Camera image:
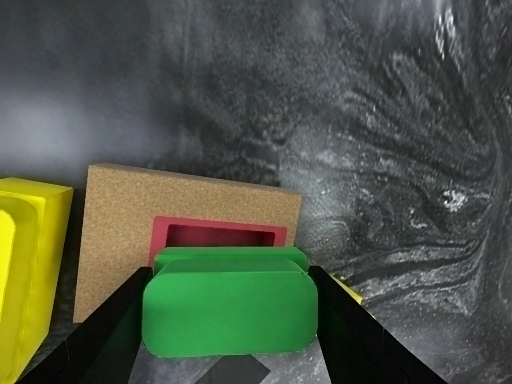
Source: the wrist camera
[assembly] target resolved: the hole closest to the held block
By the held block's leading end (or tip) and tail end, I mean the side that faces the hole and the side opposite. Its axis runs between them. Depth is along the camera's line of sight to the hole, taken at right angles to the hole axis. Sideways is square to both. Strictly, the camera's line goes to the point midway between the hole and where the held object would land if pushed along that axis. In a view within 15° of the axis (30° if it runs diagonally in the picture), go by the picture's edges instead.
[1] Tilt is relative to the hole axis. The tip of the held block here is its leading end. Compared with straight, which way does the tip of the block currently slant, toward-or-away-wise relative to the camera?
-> Away from the camera

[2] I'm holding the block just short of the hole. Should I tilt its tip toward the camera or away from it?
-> Toward the camera.

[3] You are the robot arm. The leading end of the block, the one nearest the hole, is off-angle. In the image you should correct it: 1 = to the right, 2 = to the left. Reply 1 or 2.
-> 2

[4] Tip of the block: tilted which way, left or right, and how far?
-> 7° to the right

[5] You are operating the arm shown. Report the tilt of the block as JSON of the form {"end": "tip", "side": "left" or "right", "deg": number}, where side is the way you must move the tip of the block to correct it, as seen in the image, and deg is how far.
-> {"end": "tip", "side": "left", "deg": 7}

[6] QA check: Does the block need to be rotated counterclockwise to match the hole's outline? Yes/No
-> No
